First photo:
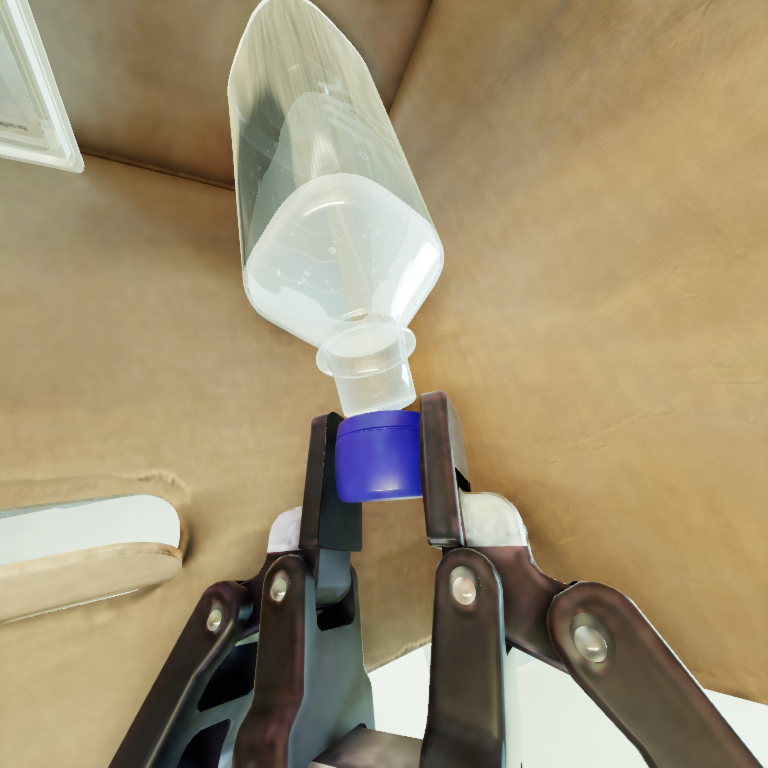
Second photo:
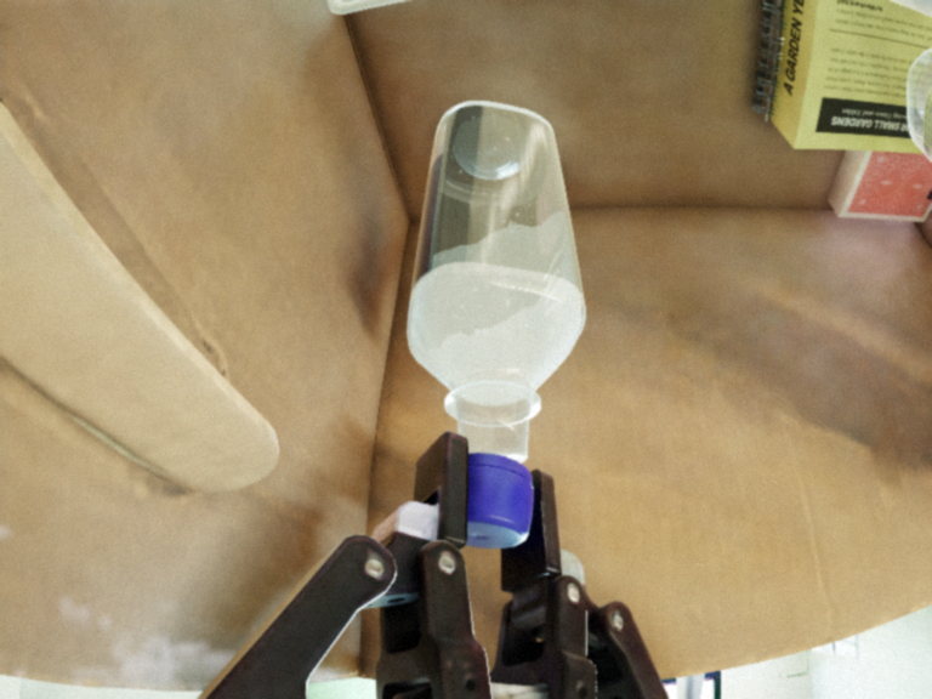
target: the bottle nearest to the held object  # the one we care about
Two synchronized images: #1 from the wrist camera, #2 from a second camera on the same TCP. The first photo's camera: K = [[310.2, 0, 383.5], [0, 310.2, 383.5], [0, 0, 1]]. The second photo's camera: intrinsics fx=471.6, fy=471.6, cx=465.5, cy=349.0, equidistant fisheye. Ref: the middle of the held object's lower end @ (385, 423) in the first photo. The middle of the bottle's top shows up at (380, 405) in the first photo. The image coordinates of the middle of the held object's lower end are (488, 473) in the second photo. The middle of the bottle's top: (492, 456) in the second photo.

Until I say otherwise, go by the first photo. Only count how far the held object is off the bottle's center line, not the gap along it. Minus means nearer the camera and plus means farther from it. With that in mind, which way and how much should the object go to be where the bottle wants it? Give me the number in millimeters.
-1.7 mm

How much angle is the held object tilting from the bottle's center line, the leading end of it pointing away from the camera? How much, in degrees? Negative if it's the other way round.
0

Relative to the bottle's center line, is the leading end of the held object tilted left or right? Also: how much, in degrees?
Right, 10°

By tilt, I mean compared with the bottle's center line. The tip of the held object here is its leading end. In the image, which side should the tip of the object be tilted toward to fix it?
Left

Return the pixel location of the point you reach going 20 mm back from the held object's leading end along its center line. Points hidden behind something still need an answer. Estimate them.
(389, 492)

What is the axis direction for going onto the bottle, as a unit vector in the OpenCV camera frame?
[-0.24, -0.90, 0.38]

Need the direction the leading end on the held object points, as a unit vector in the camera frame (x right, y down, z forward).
[-0.07, -0.93, 0.37]

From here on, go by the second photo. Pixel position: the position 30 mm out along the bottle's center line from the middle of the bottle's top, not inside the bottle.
(491, 547)

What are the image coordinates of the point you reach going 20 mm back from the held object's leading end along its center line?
(480, 530)

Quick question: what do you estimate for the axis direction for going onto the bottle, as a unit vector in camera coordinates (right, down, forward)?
[0.03, -0.84, 0.55]

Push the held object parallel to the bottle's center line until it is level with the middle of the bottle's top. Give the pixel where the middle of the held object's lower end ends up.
(488, 457)

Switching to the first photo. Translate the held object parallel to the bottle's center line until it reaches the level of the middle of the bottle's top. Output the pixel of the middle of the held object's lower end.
(381, 407)
